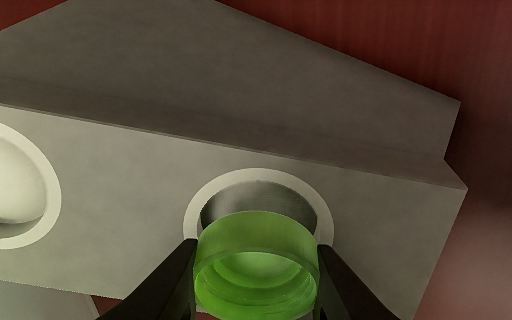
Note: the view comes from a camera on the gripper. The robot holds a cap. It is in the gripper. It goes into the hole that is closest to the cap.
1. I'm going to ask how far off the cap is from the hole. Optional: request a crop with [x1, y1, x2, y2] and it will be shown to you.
[130, 70, 380, 320]
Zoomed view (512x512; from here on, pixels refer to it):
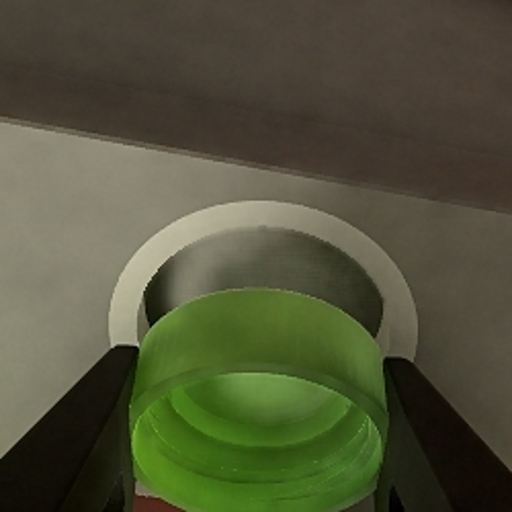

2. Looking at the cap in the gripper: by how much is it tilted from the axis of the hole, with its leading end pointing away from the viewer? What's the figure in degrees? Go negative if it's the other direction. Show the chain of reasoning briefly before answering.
If it were straight, the cap would be seen about 35° from end-on
It's seen about 49° from end-on
Its back end leans 49 - 35 = 14° away from the viewer, so its leading end points toward the viewer
=> -14

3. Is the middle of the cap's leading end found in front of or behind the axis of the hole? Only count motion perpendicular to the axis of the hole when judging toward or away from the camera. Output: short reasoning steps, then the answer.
Leading end at (260, 366), hole at (263, 335)
Gap along the axis ≈ 4.4 mm
Pushed straight in, it lands at (261, 346)
Its miss has a component of 11.1 px away from the viewer
Scale that way ≈ 6.63 px/mm
Offset = 11.1 / 6.63 = 1.7 mm
=> behind
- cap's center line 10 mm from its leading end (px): (258, 433)
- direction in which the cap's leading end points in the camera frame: [0.02, -0.62, 0.78]
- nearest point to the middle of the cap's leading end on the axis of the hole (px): (262, 355)
